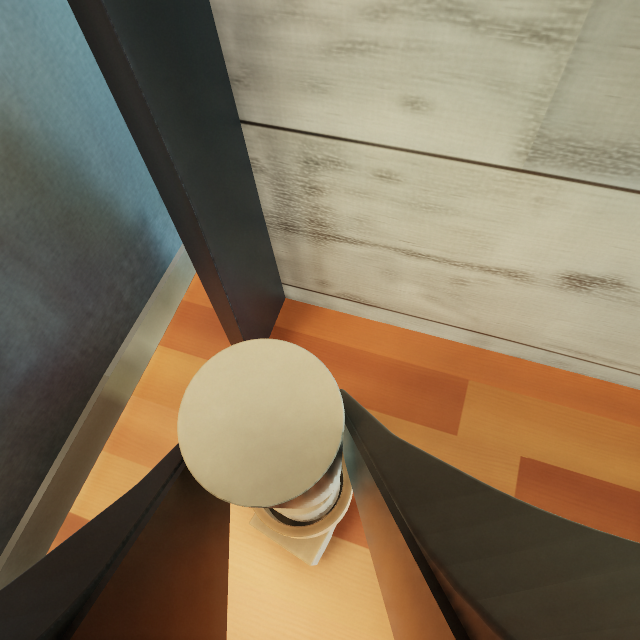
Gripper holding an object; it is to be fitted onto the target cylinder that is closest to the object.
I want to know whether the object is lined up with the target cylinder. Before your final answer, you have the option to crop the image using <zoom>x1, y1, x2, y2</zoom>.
<zoom>150, 330, 430, 610</zoom>
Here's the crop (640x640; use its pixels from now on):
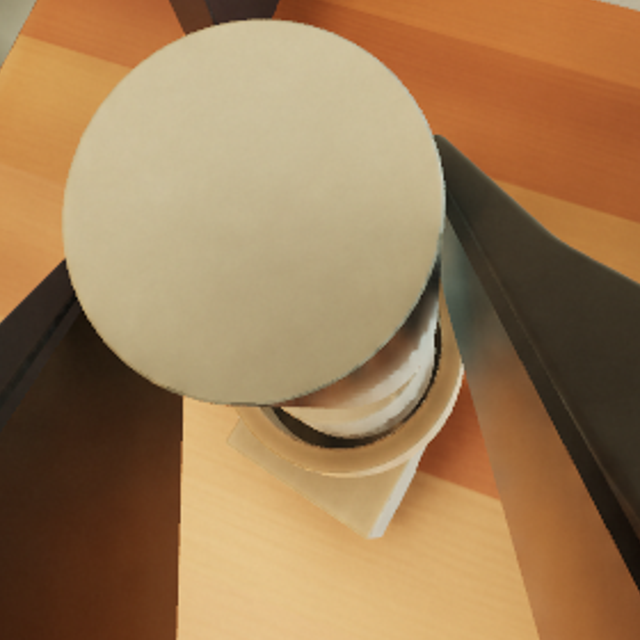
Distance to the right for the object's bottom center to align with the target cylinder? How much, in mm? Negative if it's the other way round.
-1.5
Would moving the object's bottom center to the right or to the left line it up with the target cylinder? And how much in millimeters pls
left, 1.5 mm
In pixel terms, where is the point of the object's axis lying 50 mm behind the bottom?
[308, 265]
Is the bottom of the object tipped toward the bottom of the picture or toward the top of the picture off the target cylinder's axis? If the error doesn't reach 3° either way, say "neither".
up
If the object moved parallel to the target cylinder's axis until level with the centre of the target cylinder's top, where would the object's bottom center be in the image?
[345, 310]
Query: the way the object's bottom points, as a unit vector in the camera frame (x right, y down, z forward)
[0.04, 0.37, 0.93]
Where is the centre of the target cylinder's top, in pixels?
[335, 323]
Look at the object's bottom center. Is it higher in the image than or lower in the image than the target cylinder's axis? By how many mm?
higher, 2.0 mm
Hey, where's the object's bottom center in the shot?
[342, 306]
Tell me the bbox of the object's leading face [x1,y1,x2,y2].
[248, 211, 436, 407]
